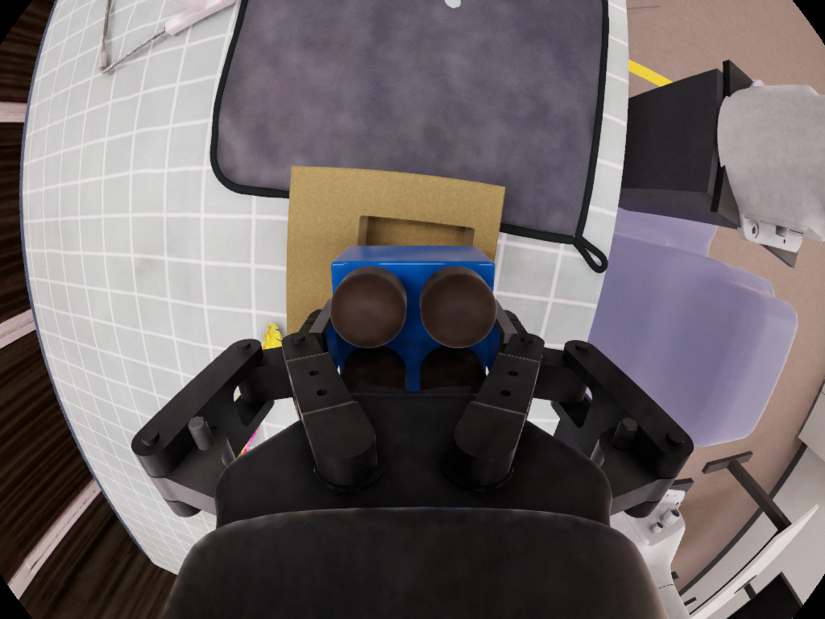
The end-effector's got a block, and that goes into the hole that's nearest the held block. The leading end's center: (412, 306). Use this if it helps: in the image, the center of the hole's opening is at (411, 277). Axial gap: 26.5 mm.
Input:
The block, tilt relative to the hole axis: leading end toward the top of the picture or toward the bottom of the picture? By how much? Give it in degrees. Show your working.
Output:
Leading end at (412, 306)
50 mm back along its center line: (413, 352)
If it were straight, that would be at (411, 350)
The difference has a component of 1.7 px toward the bottom of the picture
At about 2.49 px/mm, that's 1.7 / 2.49 = 0.7 mm
Its rear end leans asin(0.7 / 50) = 1° that way, so its leading end points toward the top of the picture
=> 1° up
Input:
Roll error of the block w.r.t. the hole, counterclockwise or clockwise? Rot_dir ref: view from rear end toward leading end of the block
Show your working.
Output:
Across its leading end, its midline runs from (351, 306) to (473, 306)
Matched to the hole, that would run from (351, 300) to (472, 313)
So it's rolled about 6° counterclockwise
=> Counterclockwise
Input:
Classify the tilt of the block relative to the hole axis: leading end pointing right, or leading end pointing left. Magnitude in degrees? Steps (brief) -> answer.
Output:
Leading end at (412, 306)
50 mm back along its center line: (413, 352)
If it were straight, that would be at (411, 350)
The difference has a component of 1.7 px right
At about 2.78 px/mm, that's 1.7 / 2.78 = 0.6 mm
Its rear end leans asin(0.6 / 50) = 1° that way, so its leading end points left
=> 1° left
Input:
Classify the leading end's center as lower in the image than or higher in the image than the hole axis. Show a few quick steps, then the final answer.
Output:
Leading end at (412, 306), hole at (411, 277)
Gap along the axis ≈ 26.5 mm
Pushed straight in, it lands at (412, 292)
Its miss has a component of 15.2 px toward the bottom of the picture
Scale that way ≈ 1.7 px/mm
Offset = 15.2 / 1.7 = 8.9 mm
=> Lower
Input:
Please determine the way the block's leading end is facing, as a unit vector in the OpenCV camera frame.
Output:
[-0.01, -0.34, 0.94]
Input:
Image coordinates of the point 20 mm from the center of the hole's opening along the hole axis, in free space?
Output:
(410, 286)
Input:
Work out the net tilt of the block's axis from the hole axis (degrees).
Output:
1
